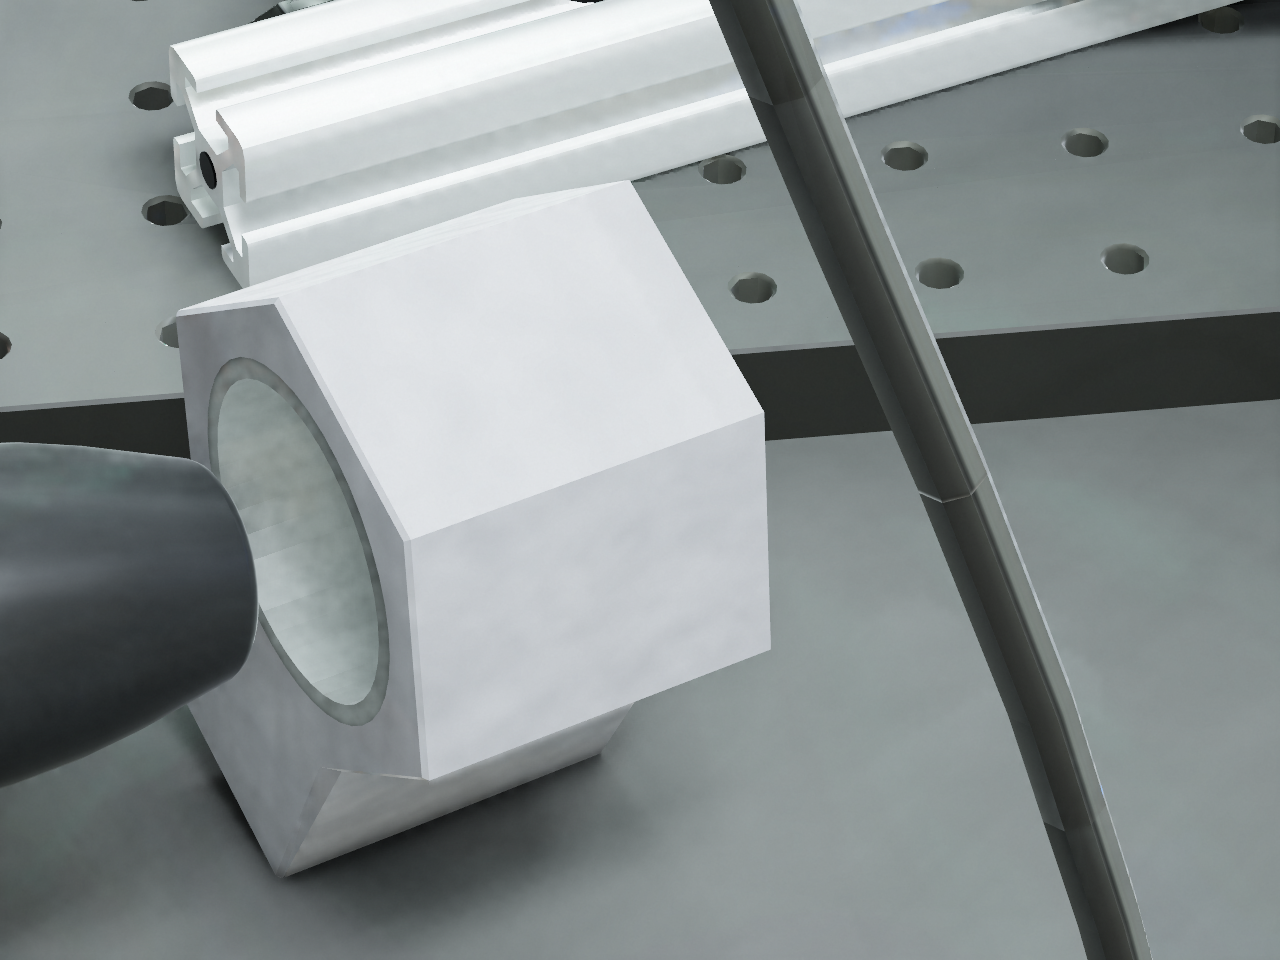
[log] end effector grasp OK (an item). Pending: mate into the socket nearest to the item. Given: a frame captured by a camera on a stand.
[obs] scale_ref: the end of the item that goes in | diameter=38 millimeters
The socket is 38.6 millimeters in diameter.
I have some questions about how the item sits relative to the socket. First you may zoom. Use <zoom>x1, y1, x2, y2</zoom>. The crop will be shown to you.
<zoom>0, 200, 610, 810</zoom>
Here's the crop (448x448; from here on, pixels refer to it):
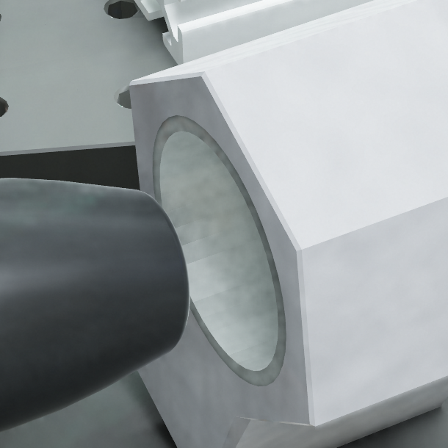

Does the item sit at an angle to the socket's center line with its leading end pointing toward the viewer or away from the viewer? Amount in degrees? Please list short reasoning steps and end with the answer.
If it were straight, the item would be seen about 71° from end-on
It's seen about 66° from end-on
Its rear end leans 71 - 66 = 5° toward the viewer, so its leading end points away from the viewer
So: away, 5 degrees

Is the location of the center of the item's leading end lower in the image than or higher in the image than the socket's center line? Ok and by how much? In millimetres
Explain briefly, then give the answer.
Leading end at [157, 270], socket at [217, 251]
Gap along the axis ≈ 10.1 mm
Pushed straight in, it lands at [216, 248]
Its miss has a component of 2.8 px toward the top of the picture
Scale that way ≈ 6.55 px/mm
Offset = 2.8 / 6.55 = 0.4 mm
So: higher, 0.4 mm
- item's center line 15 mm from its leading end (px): [67, 288]
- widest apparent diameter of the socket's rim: 252 px
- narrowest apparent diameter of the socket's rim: 87 px
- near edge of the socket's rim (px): [260, 236]
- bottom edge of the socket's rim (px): [260, 371]
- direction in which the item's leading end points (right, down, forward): [0.86, -0.17, 0.49]
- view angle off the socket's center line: 70 degrees
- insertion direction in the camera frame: [0.86, -0.31, 0.41]
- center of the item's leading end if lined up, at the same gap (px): [158, 272]
